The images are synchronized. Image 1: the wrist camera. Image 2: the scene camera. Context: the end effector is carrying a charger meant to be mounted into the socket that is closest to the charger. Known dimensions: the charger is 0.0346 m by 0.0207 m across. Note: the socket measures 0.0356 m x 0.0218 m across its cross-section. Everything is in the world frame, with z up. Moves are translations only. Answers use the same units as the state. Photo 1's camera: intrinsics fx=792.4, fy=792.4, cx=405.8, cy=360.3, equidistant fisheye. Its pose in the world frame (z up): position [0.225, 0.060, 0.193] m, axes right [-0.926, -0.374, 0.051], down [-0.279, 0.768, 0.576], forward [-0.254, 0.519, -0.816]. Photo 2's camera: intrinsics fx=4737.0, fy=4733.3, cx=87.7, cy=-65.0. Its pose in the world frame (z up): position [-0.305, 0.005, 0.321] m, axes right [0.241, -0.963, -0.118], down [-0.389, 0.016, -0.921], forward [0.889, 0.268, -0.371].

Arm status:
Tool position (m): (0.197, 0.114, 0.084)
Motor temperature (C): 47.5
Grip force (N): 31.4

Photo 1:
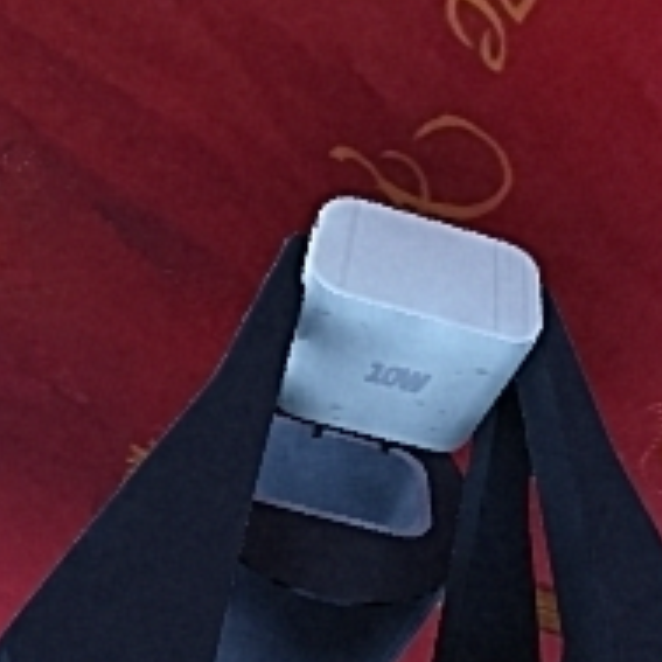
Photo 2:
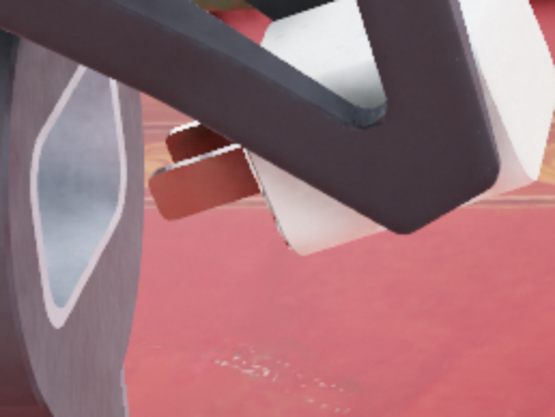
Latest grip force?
31.4 N

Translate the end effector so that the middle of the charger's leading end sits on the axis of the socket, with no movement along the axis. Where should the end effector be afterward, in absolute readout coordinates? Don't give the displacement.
(0.197, 0.114, 0.084)
